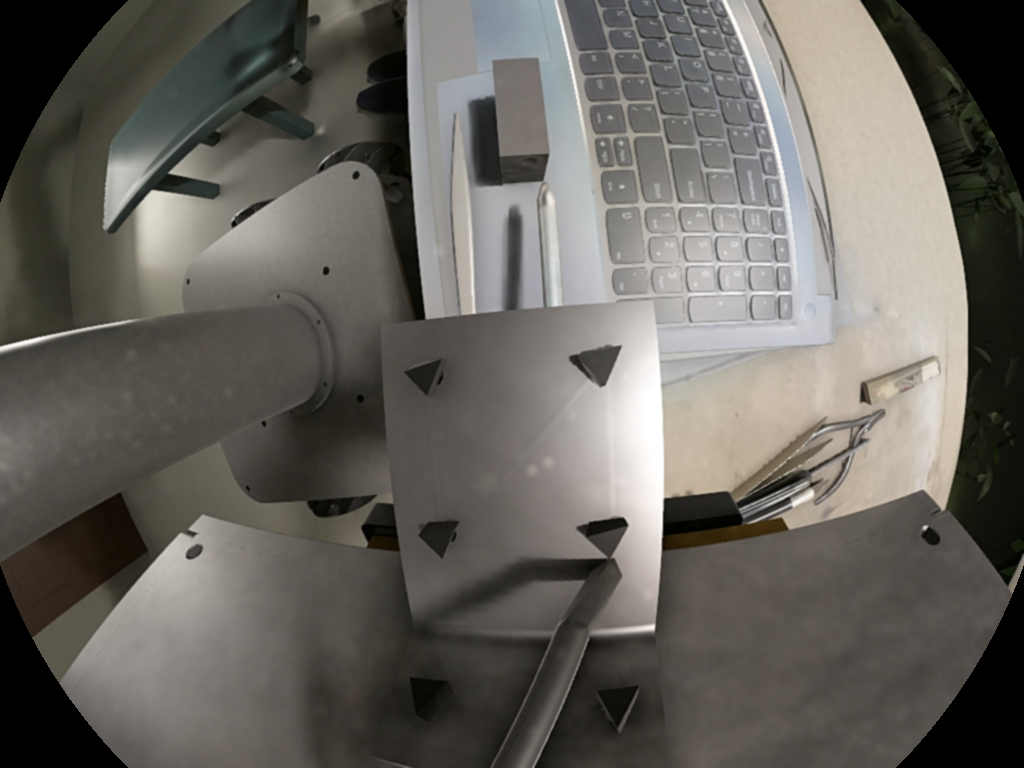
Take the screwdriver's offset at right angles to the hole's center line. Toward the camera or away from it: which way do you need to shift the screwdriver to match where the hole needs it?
Away

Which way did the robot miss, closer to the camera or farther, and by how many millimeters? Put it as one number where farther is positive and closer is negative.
-5 mm

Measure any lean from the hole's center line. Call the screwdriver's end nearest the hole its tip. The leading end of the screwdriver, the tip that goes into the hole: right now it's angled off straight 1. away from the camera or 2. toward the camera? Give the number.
1

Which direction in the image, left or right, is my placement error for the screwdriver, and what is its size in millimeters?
Right, 6 mm

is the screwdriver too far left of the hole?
no
